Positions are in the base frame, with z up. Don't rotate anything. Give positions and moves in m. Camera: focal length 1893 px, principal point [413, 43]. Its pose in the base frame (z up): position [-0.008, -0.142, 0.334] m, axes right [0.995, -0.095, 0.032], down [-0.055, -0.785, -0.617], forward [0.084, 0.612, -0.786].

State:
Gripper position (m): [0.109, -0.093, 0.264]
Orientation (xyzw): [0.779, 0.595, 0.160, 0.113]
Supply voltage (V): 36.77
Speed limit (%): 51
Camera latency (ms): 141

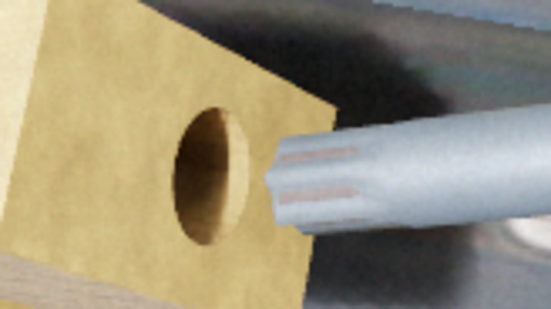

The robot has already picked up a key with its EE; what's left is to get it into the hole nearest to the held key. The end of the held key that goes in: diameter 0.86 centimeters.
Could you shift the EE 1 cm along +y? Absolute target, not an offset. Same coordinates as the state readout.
[0.109, -0.083, 0.264]

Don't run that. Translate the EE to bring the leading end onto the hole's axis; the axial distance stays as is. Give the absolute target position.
[0.109, -0.093, 0.265]
